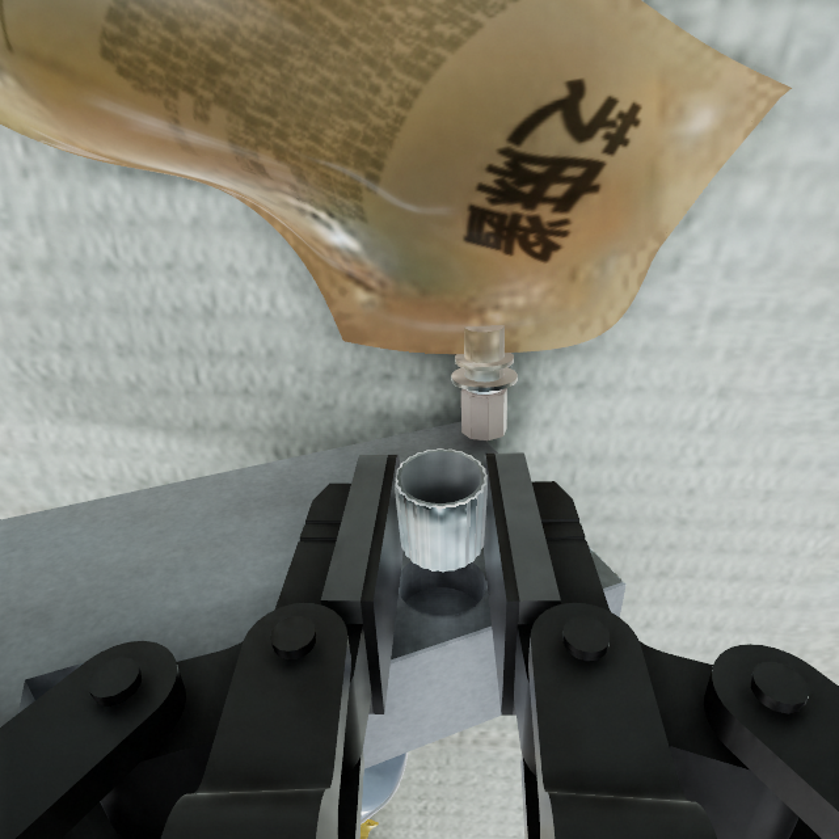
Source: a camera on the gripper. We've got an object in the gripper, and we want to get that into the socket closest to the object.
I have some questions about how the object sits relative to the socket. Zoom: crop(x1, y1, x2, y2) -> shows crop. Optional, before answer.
crop(320, 370, 580, 630)
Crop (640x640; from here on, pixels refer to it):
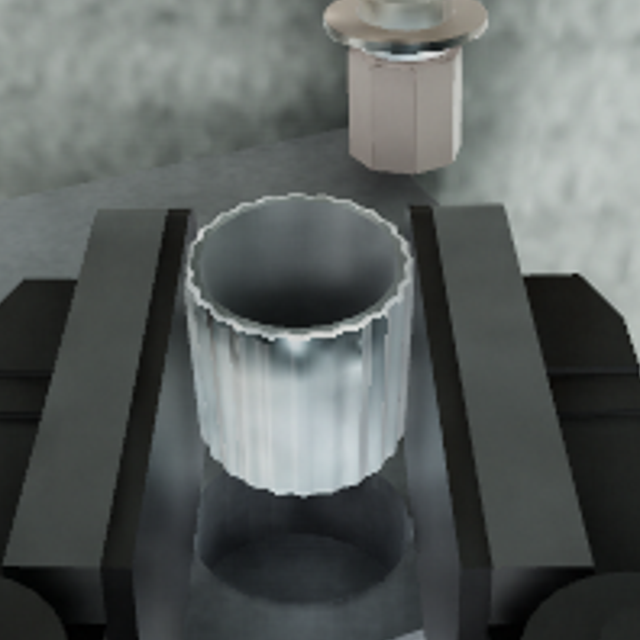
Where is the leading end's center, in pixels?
(302, 424)
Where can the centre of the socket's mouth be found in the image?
(300, 522)
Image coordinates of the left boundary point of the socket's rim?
(190, 521)
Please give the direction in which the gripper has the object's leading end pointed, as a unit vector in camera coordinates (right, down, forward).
[0.04, 0.82, 0.57]
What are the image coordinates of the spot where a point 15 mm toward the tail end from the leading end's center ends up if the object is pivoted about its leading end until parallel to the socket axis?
(302, 256)
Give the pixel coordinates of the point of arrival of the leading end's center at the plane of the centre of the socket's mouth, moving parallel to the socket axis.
(301, 521)
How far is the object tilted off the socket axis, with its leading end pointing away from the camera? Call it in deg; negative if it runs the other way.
6
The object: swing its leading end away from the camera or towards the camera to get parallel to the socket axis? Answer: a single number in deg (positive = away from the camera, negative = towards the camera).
-6
